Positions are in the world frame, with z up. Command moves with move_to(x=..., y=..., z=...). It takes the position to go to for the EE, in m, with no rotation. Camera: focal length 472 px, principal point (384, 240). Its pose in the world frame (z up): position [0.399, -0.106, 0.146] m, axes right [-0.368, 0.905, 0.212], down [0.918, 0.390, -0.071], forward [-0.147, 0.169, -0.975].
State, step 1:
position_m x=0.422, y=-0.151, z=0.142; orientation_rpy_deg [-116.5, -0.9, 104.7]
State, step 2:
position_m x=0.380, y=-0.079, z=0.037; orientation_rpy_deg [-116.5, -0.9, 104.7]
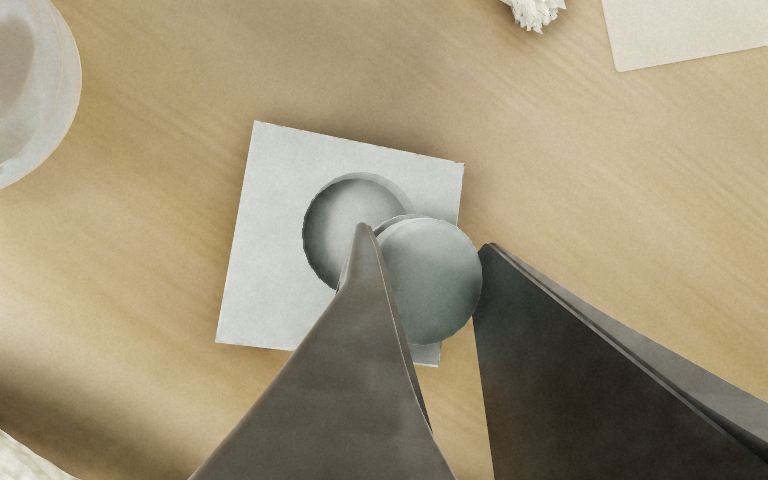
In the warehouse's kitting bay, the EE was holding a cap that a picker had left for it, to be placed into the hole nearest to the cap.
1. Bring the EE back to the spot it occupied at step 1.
move_to(x=0.422, y=-0.151, z=0.142)
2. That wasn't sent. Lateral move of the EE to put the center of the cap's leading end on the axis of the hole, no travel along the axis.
move_to(x=0.374, y=-0.094, z=0.037)
